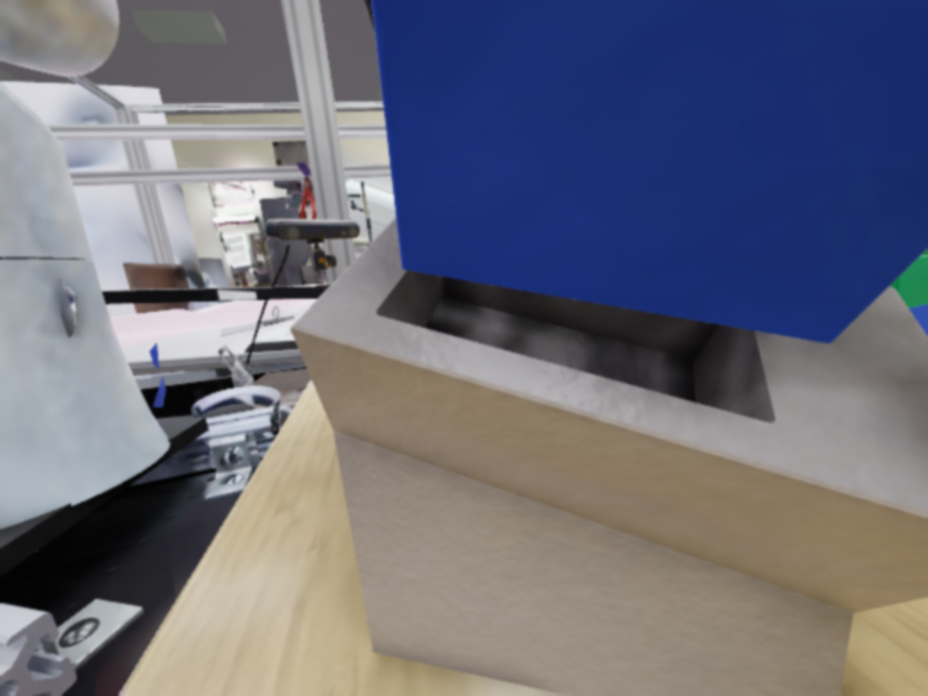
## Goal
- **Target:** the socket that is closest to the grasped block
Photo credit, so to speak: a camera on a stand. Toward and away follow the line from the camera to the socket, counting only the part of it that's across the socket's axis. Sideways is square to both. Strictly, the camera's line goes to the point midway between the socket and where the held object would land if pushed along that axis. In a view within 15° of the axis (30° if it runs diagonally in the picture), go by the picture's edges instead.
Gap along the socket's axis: 10.0 mm
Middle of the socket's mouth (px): (569, 300)

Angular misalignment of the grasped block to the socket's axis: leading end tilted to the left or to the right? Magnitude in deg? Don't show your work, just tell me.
1° right

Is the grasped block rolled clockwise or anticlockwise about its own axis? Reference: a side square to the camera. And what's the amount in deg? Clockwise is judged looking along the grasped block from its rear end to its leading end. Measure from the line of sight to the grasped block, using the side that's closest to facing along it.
8° anticlockwise

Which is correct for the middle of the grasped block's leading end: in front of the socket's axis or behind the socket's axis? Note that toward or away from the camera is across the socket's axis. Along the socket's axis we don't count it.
Behind
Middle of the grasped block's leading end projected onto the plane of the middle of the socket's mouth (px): (584, 293)

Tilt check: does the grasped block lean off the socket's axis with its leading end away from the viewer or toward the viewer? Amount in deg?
1° toward

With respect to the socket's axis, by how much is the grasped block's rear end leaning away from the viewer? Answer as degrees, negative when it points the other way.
1
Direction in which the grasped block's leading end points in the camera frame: [-0.02, 0.69, 0.72]
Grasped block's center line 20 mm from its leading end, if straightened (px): (641, 125)
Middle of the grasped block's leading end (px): (599, 249)
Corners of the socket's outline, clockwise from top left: (442, 224), (744, 288), (776, 424), (373, 314)
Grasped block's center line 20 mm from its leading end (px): (639, 124)

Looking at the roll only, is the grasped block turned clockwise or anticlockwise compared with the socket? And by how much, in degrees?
5° anticlockwise

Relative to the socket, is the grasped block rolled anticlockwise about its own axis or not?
Yes
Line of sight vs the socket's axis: 52°
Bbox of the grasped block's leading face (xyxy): [399, 189, 834, 345]
